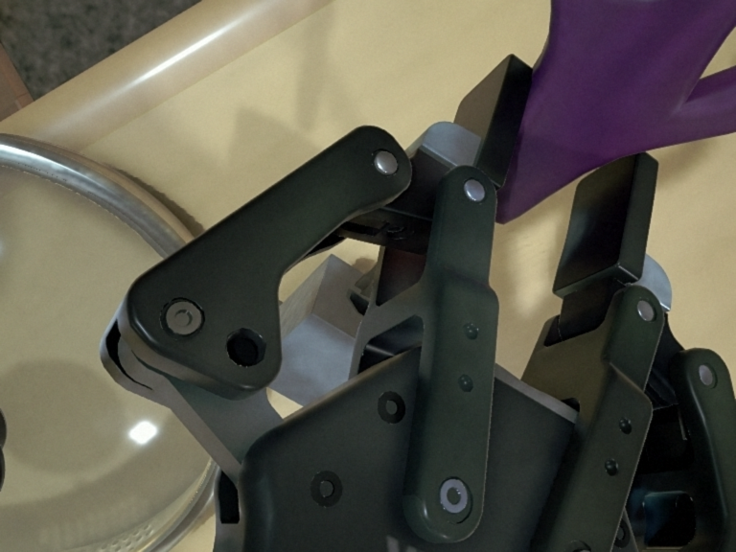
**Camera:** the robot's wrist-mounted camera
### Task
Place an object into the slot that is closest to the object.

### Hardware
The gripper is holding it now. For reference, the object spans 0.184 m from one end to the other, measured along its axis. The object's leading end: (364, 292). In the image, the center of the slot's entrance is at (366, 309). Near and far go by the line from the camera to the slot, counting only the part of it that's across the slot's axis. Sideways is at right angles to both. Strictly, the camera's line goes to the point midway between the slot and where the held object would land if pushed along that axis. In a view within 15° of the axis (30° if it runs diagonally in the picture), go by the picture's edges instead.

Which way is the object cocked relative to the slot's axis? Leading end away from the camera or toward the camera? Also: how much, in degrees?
Away, 9°

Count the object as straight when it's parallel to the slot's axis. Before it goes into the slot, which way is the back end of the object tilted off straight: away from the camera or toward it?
The back end is tilted 9° toward the camera.

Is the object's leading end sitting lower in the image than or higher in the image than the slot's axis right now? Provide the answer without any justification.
Higher

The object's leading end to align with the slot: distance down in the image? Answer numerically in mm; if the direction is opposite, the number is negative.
4.7
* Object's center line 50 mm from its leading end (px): (443, 222)
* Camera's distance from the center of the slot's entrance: 24.3 cm
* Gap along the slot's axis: 2.3 mm
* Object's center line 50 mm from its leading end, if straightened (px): (456, 210)
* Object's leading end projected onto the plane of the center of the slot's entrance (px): (360, 296)
